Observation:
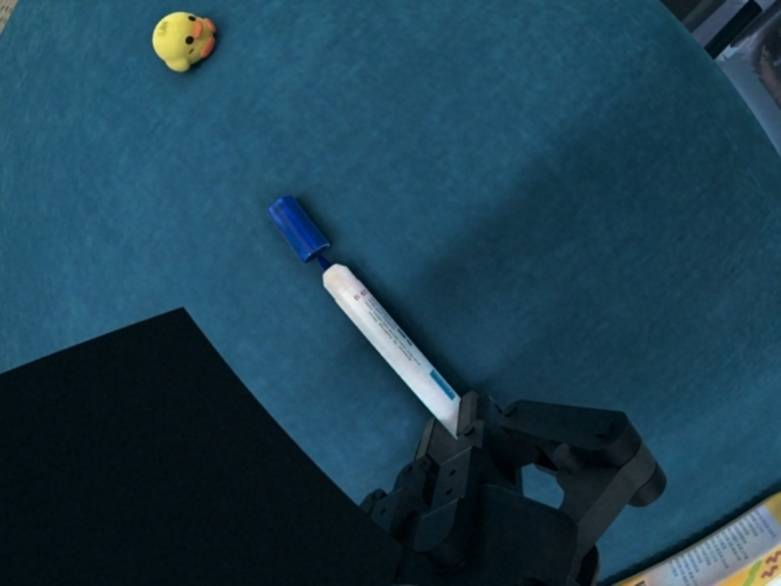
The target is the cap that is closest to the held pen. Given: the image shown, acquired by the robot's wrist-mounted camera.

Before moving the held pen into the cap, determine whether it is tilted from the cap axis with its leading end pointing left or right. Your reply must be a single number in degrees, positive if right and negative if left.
-3
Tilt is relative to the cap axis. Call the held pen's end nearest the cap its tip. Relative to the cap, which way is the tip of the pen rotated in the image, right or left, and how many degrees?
Left, 3 degrees
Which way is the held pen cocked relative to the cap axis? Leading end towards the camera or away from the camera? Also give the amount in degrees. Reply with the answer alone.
Away, 1°
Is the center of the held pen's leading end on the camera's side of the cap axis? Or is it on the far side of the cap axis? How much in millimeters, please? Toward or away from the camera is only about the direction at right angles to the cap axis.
Can't tell exactly from this view: probably between 8.0 mm to the camera's side and 3.0 mm to the far side. A closer look or another angle would help.
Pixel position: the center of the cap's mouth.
[316, 254]
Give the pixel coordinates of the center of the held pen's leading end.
[318, 256]
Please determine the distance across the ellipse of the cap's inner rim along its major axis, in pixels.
30 px
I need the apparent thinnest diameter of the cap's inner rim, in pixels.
6 px
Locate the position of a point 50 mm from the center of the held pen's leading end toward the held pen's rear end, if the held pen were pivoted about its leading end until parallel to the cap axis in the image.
[385, 344]
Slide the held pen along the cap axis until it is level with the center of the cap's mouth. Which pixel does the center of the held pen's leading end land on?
[316, 253]
